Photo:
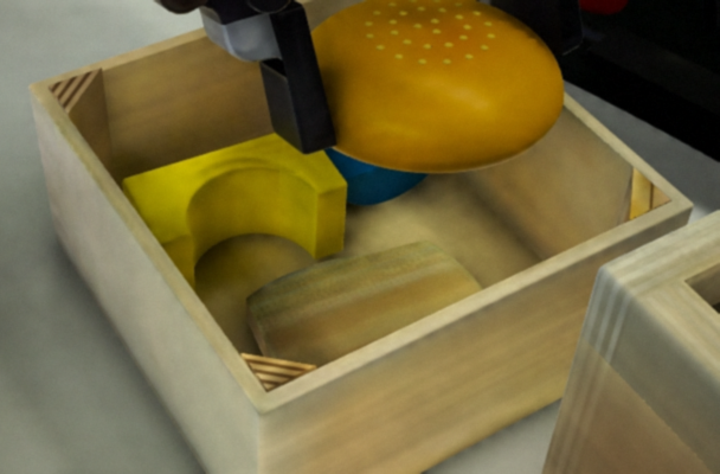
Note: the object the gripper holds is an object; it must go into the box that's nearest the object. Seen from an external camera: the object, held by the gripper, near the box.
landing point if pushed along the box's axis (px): (419,141)
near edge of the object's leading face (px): (420,176)
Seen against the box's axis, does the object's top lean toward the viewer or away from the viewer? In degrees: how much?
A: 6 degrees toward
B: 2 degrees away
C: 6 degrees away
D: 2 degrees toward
C
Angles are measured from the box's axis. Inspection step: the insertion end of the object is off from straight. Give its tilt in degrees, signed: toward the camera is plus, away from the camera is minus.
6°
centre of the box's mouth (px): (350,142)
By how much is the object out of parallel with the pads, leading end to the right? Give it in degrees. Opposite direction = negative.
-7
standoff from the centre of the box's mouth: 15.0 mm
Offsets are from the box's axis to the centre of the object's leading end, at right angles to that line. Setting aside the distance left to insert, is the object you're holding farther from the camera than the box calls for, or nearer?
Farther
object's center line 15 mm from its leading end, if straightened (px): (430,52)
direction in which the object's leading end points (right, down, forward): [-0.02, 0.77, 0.63]
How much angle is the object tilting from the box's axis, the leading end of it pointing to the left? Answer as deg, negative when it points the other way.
-2
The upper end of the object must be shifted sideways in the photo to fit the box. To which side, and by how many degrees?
Right, 2°
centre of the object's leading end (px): (424,98)
